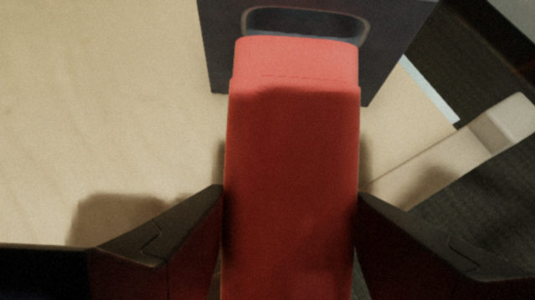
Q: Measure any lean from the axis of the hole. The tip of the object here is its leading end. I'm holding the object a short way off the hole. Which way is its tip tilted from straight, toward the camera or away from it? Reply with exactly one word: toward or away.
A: toward
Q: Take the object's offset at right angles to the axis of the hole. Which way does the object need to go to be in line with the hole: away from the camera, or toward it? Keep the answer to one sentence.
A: It needs to go away from the camera.
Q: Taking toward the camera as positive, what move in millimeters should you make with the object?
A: -6 mm
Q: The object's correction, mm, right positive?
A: 3 mm
